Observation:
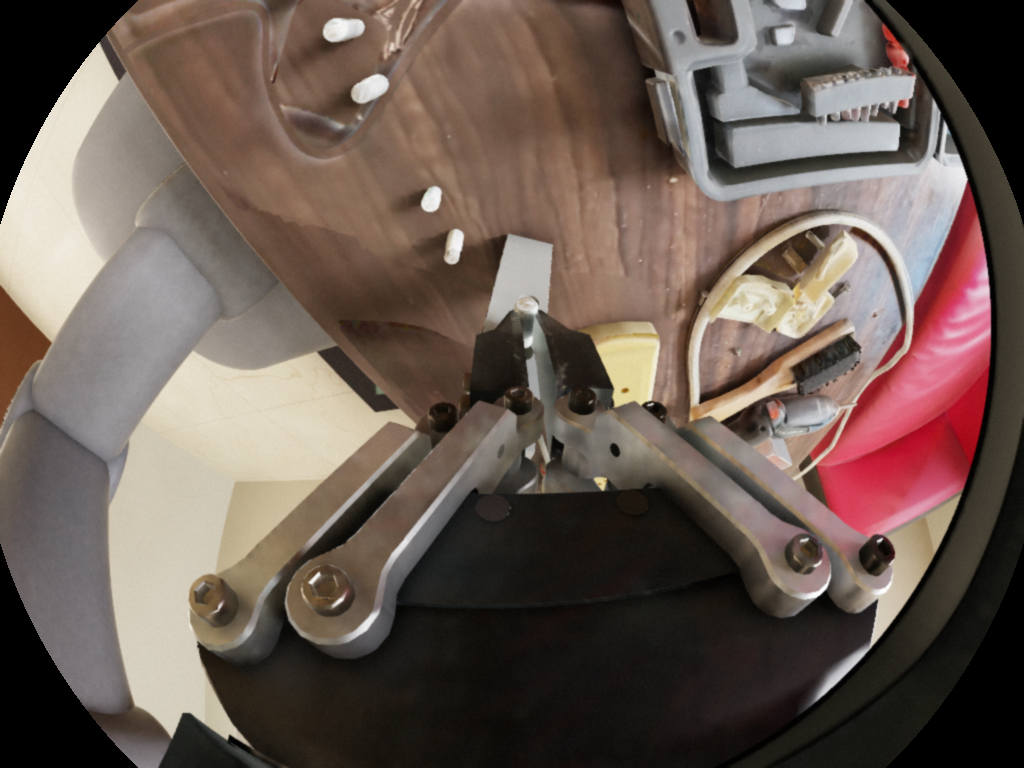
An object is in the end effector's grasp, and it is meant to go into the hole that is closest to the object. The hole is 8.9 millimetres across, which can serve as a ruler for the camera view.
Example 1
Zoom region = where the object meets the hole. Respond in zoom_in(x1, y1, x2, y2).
zoom_in(470, 290, 570, 390)
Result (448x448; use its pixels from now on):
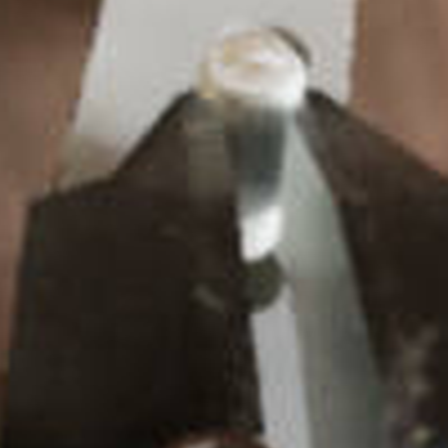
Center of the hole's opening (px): (232, 271)
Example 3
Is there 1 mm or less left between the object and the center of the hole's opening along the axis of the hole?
Yes
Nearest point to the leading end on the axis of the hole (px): (233, 267)
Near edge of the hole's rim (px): (219, 310)
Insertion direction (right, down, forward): [-0.20, 0.58, 0.79]
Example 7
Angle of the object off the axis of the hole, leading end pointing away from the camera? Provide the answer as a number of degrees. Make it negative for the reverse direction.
3
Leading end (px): (238, 235)
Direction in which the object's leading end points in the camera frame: [-0.04, 0.58, 0.81]
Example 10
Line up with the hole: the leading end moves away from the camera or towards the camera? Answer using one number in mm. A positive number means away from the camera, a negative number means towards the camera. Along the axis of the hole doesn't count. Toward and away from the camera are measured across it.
-3.7
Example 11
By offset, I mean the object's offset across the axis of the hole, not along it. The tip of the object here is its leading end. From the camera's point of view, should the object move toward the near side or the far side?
Toward the near side.
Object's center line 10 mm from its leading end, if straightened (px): (265, 151)
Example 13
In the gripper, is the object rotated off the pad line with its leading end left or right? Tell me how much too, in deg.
0°
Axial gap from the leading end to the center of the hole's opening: 0.5 mm
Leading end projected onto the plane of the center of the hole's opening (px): (236, 239)
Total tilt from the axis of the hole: 9°
